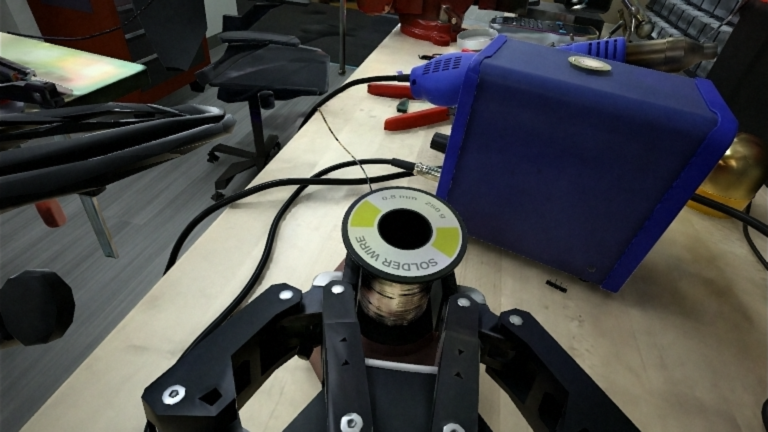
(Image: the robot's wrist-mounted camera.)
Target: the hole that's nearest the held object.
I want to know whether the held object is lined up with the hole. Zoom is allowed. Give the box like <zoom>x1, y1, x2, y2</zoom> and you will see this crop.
<zoom>180, 22, 590, 432</zoom>
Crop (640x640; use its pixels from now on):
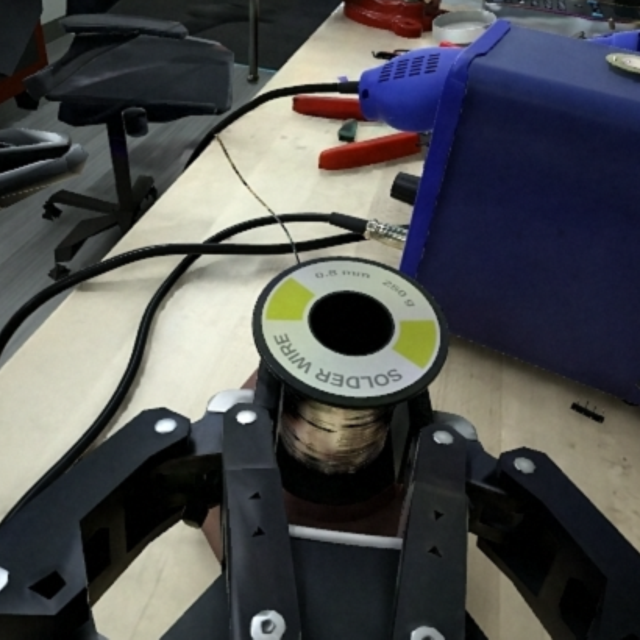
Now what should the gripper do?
Tilt the held object's tail end 6 deg away from the camera, pivoting on its leading end. Move the held object 3.5 mm toward the camera. Then guide it straight in.
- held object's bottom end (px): x=331, y=429
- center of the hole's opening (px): x=328, y=446
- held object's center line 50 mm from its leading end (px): x=349, y=332
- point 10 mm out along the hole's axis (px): x=331, y=427
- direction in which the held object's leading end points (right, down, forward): [-0.09, 0.69, 0.72]
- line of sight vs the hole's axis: 37 deg
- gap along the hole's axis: 4.8 mm
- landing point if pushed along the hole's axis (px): x=329, y=438
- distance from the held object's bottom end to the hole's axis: 3.5 mm
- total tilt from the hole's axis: 6 deg
